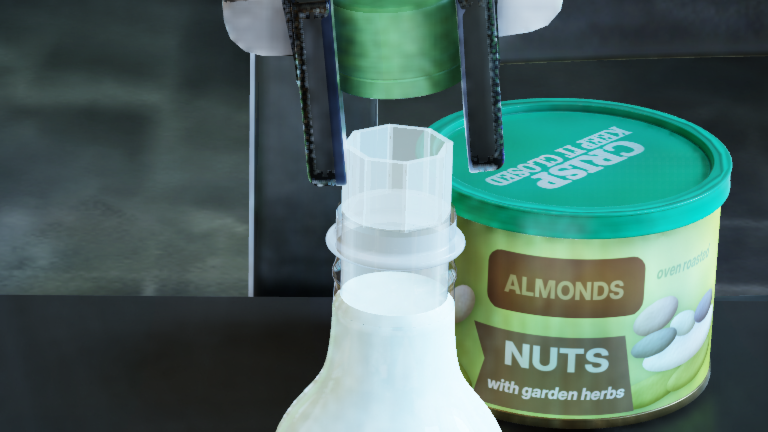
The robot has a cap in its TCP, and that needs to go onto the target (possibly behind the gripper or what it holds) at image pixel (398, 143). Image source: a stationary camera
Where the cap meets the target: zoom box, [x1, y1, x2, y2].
[270, 0, 530, 260]
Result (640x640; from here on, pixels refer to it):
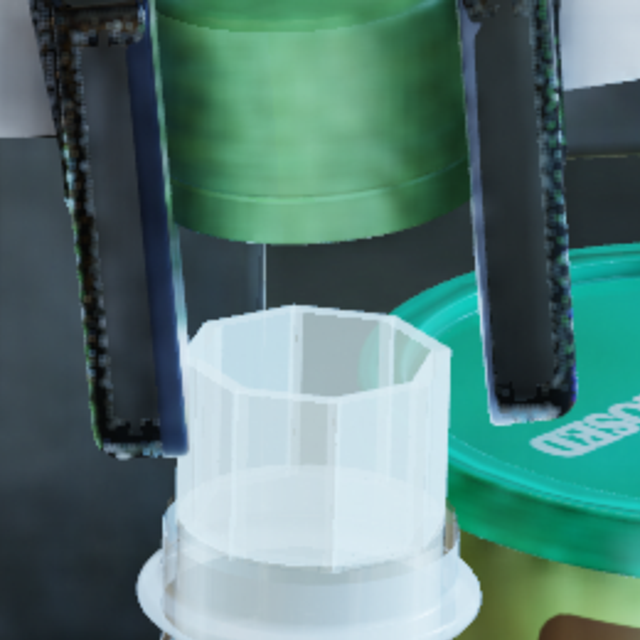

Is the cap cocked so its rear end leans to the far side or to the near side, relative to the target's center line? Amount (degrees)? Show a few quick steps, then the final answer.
If it were straight, the cap would be seen about 70° from end-on
It's seen about 69° from end-on
Its rear end leans 70 - 69 = 1° to the near side, so its bottom points to the far side
=> near side, 1°

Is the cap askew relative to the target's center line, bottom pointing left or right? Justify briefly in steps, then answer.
Bottom at (319, 181)
10 mm back along its center line: (309, 58)
If it were straight, that would be at (322, 56)
The difference has a component of 12.8 px left
At about 13.27 px/mm, that's 12.8 / 13.27 = 1.0 mm
Its rear end leans asin(1.0 / 10) = 6° that way, so its bottom points right
=> right

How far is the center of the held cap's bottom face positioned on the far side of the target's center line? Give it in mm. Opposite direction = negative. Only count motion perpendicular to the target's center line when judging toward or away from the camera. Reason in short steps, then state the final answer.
Bottom at (319, 181), target at (315, 353)
Gap along the axis ≈ 12.5 mm
Pushed straight on, it lands at (314, 335)
Its miss has a component of 18.7 px to the far side
Scale that way ≈ 4.76 px/mm
Offset = 18.7 / 4.76 = 3.9 mm
=> 3.9
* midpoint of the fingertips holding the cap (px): (335, 386)
